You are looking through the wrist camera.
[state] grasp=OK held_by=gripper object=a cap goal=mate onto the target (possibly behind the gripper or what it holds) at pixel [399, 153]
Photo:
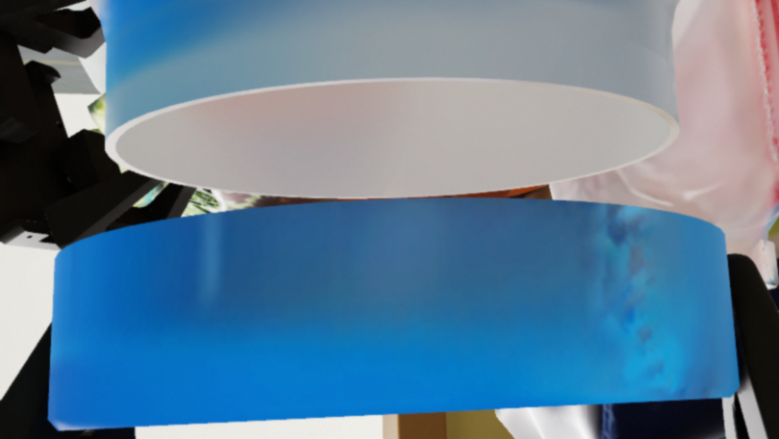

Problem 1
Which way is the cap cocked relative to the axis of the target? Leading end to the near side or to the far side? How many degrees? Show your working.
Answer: If it were straight, the cap would be seen about 84° from end-on
It's seen about 82° from end-on
Its back end leans 84 - 82 = 2° to the near side, so its leading end points to the far side
Final answer: far side, 2 degrees

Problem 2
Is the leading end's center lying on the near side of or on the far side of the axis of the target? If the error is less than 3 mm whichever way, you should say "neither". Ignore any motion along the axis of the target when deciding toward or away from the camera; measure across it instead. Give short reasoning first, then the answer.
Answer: Leading end at [400, 262], target at [399, 153]
Gap along the axis ≈ 14.8 mm
Pushed straight on, it lands at [396, 144]
Its miss has a component of 9.1 px to the near side
Scale that way ≈ 1.62 px/mm
Offset = 9.1 / 1.62 = 5.6 mm
Final answer: near side
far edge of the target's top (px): [400, 197]
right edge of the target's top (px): [672, 145]
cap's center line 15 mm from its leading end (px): [403, 387]
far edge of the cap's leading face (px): [401, 297]
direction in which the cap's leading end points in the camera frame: [-0.05, -0.98, 0.21]
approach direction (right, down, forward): [-0.05, -0.98, 0.17]
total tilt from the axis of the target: 2 degrees
